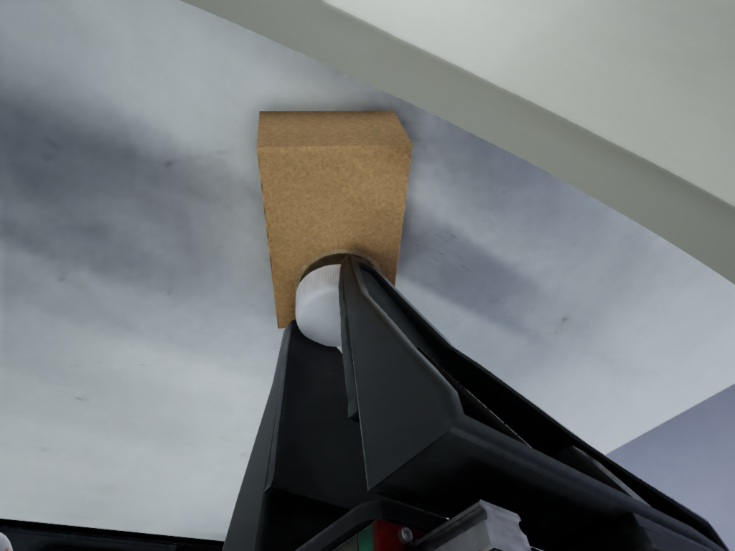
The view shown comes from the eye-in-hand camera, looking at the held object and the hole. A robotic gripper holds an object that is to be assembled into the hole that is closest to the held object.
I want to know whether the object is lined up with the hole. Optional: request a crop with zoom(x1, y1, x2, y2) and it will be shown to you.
zoom(250, 200, 430, 380)
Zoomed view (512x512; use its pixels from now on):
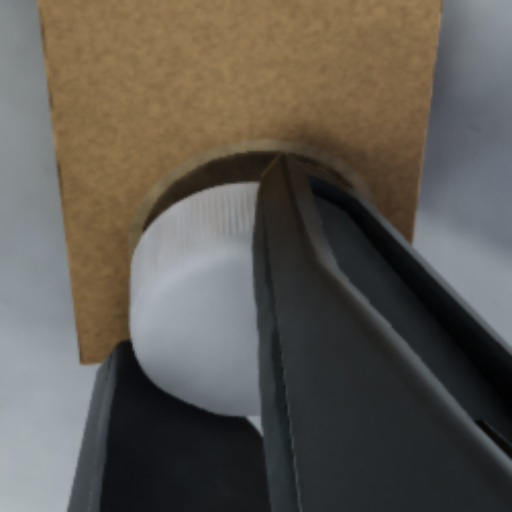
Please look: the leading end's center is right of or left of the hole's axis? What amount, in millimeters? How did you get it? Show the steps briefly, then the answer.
Leading end at (247, 273), hole at (256, 241)
Gap along the axis ≈ 7.6 mm
Pushed straight in, it lands at (241, 232)
Its miss has a component of 13.1 px left
Scale that way ≈ 7.89 px/mm
Offset = 13.1 / 7.89 = 1.7 mm
So: Left, 1.7 mm
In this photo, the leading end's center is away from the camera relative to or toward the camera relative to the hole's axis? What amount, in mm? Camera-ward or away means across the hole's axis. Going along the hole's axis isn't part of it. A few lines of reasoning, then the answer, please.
Leading end at (247, 273), hole at (256, 241)
Gap along the axis ≈ 7.6 mm
Pushed straight in, it lands at (241, 232)
Its miss has a component of 10.3 px toward the camera
Scale that way ≈ 5.87 px/mm
Offset = 10.3 / 5.87 = 1.8 mm
So: Toward, 1.8 mm
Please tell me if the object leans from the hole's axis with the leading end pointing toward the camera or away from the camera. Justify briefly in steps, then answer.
Leading end at (247, 273)
10 mm back along its center line: (252, 330)
If it were straight, that would be at (256, 332)
The difference has a component of 2.5 px toward the camera
At about 6.01 px/mm, that's 2.5 / 6.01 = 0.4 mm
Its tail end leans asin(0.4 / 10) = 2° that way, so its leading end points away from the camera
So: Away
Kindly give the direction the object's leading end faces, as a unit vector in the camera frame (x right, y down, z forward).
[-0.10, -0.62, 0.78]
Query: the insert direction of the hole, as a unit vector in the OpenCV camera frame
[-0.16, -0.64, 0.75]
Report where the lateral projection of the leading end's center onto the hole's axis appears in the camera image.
(262, 282)
